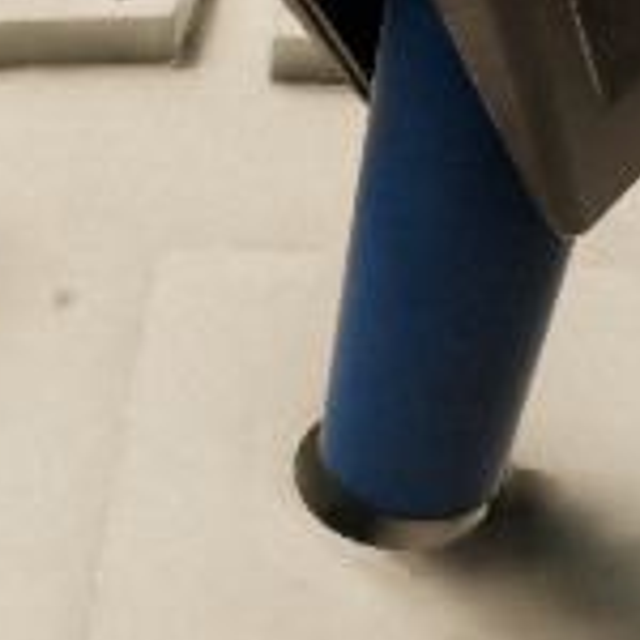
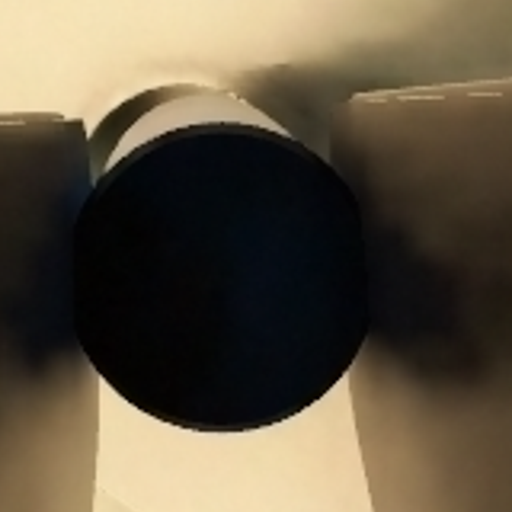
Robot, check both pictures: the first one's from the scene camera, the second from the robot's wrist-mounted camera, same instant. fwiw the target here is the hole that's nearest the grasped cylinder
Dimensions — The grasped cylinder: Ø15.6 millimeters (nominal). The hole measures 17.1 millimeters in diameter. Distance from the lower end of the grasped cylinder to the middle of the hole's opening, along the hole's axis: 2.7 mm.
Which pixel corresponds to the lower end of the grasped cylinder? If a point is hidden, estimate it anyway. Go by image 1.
(411, 457)

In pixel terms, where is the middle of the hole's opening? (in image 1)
(394, 469)

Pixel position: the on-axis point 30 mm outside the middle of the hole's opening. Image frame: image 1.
(433, 169)

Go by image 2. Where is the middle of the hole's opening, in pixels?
(184, 192)

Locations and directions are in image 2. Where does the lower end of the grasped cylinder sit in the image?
(204, 195)

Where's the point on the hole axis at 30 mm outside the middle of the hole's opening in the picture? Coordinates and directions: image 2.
(195, 280)

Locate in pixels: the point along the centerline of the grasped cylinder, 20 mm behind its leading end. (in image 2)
(209, 220)

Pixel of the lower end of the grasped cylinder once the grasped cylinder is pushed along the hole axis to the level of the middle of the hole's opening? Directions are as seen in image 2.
(203, 188)

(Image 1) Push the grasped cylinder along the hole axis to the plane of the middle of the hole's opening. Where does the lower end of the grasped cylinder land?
(408, 479)

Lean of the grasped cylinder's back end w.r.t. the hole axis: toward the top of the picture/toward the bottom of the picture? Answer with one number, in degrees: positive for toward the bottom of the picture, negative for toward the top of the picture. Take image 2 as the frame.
-6

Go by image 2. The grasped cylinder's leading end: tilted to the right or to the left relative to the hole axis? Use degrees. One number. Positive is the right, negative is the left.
+1

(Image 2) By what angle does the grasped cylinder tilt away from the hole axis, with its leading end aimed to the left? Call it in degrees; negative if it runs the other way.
-1

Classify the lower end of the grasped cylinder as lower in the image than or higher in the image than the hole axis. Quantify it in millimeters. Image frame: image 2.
0 mm

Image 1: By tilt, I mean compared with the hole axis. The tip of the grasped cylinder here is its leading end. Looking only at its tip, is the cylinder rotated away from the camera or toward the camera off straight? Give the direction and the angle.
Toward the camera, 5°

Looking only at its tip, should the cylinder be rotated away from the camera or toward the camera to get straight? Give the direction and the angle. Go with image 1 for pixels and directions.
Away from the camera, 5°
